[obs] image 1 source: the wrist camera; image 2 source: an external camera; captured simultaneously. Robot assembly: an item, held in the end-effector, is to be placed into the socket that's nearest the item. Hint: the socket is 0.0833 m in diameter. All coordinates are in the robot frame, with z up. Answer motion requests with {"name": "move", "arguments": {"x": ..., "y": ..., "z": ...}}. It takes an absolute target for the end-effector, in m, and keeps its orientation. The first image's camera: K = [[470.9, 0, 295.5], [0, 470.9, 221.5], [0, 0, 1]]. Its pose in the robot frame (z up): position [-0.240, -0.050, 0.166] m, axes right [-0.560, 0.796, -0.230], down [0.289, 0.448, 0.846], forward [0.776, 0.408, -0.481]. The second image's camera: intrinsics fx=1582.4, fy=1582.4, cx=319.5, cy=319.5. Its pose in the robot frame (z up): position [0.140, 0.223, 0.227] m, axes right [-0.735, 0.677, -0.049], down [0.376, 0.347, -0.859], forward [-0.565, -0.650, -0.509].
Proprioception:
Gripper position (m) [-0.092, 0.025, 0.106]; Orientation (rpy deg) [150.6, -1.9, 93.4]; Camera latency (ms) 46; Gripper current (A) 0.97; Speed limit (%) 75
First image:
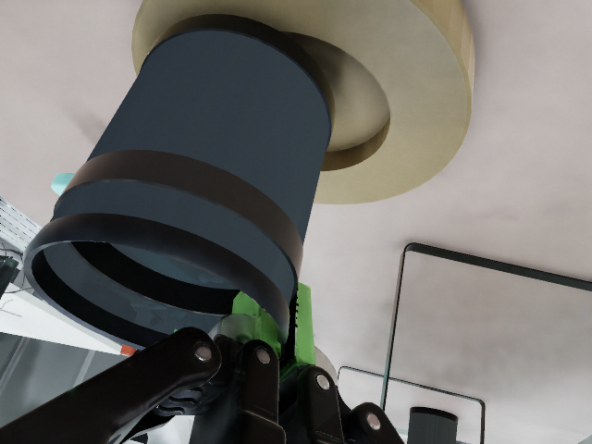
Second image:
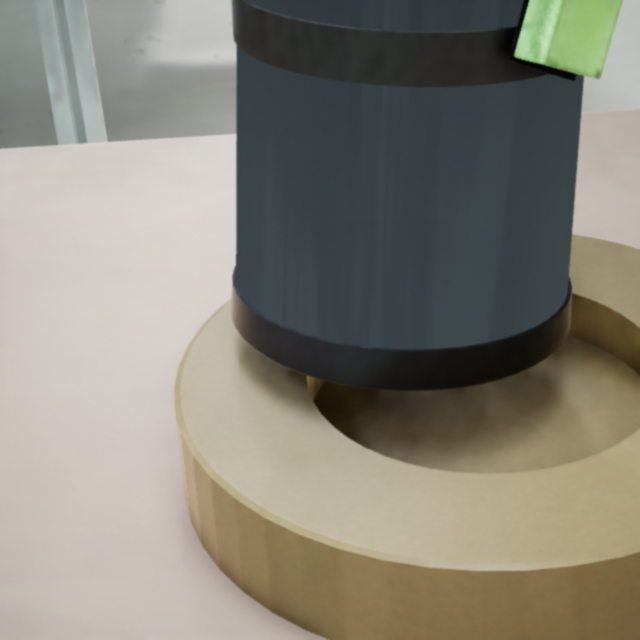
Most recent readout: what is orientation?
[150.6, -1.9, 93.4]

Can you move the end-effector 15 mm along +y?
{"name": "move", "arguments": {"x": -0.092, "y": 0.040, "z": 0.106}}
